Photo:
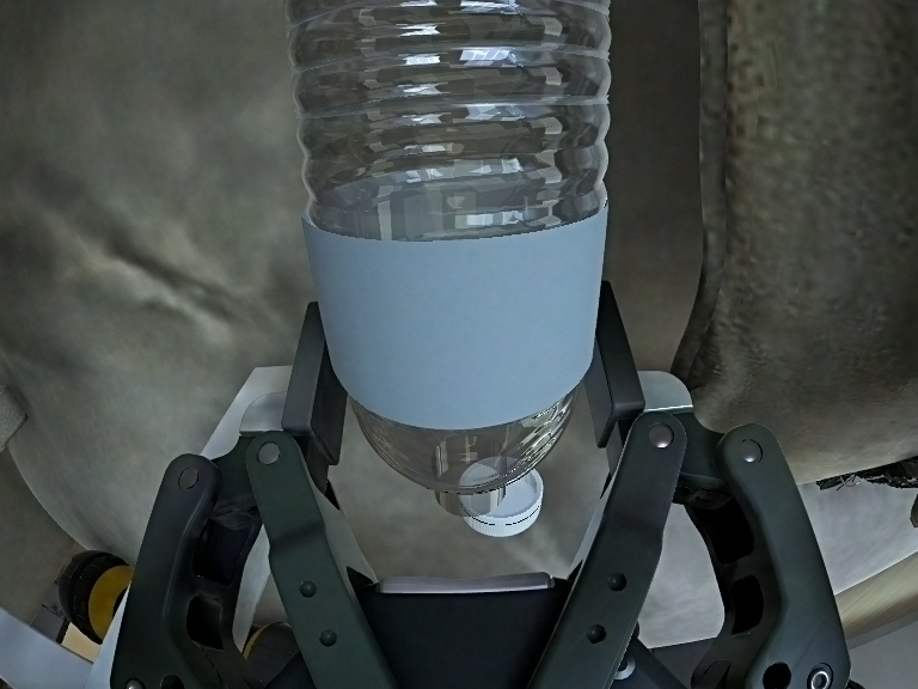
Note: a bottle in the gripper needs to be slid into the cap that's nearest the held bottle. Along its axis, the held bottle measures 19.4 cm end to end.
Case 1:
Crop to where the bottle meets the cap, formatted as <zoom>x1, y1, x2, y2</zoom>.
<zoom>230, 240, 620, 630</zoom>
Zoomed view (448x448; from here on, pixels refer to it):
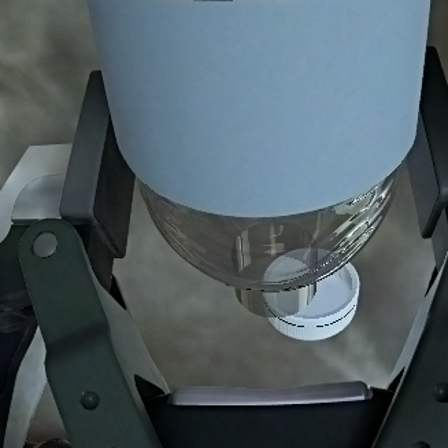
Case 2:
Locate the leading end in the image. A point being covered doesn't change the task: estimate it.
(275, 285)
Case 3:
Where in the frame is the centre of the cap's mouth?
(310, 281)
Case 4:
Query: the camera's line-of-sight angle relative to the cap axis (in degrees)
41
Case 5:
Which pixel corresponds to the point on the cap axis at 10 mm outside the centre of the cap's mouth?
(310, 258)
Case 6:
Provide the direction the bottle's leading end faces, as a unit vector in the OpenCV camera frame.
[0.05, 0.85, 0.53]
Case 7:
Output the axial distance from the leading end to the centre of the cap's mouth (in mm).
1.2
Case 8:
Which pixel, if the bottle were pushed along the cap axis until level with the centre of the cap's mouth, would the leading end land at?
(275, 288)
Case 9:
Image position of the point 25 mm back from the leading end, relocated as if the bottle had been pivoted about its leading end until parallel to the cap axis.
(272, 221)
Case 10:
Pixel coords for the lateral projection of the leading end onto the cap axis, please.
(310, 278)
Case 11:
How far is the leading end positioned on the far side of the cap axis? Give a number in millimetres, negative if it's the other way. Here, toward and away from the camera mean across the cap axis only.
-2.3
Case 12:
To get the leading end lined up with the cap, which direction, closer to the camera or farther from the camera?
farther
